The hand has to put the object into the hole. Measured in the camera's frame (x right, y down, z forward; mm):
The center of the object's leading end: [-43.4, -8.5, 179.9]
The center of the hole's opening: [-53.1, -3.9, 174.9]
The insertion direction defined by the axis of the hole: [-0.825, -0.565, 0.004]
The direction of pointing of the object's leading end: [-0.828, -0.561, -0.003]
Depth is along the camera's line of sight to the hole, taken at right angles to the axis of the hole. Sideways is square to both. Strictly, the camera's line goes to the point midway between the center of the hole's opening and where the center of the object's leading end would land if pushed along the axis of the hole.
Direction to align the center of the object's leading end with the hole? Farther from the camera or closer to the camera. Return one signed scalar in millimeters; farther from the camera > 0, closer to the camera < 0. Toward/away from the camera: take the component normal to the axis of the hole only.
-4
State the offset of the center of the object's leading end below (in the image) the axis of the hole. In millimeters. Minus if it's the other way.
-10
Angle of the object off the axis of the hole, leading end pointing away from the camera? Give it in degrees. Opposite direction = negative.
0
